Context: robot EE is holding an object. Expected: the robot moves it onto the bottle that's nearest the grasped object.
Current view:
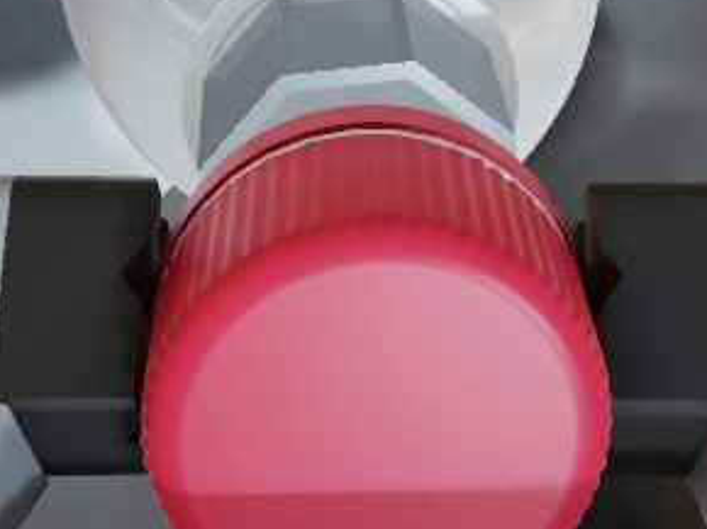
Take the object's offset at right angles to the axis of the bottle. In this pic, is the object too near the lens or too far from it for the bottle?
Too far

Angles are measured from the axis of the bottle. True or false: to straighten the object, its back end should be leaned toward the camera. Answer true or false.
false

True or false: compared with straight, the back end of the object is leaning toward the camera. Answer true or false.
true

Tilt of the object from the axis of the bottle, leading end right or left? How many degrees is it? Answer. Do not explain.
1° right
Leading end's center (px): (369, 300)
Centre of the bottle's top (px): (364, 211)
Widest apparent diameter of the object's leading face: 420 px
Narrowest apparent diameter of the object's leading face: 379 px
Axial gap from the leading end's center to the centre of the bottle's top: 6 mm
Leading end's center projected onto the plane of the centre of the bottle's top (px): (365, 260)
